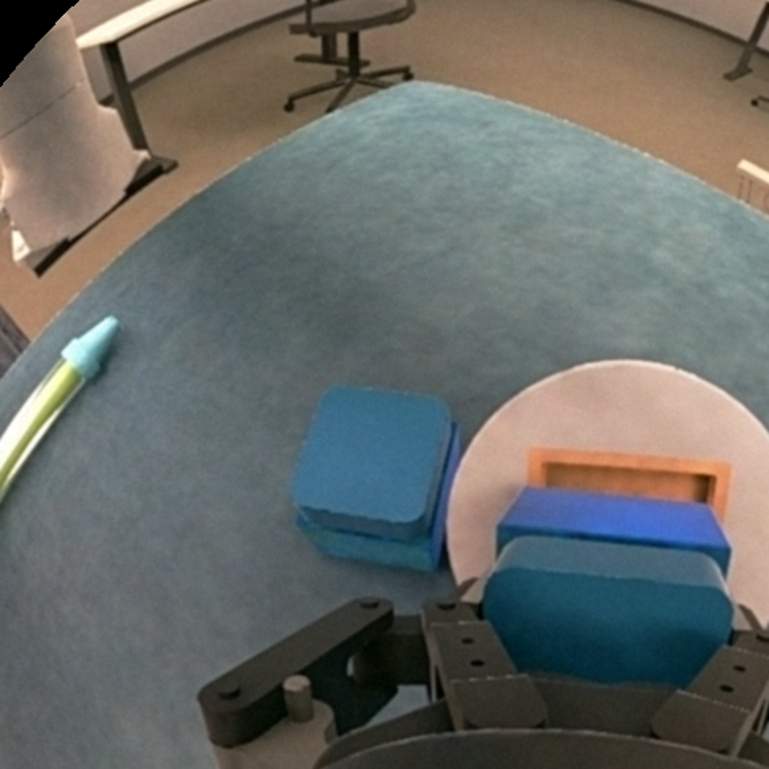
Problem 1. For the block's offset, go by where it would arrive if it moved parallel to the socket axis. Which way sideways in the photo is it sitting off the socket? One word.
left
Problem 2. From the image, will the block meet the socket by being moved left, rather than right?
No
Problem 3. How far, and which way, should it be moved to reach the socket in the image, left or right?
4.4 mm right
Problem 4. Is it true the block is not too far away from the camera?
No
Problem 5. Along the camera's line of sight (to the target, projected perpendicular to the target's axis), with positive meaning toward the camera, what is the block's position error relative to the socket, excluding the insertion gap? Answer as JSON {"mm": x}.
{"mm": -4.4}
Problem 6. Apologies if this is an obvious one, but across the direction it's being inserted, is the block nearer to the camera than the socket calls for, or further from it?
further
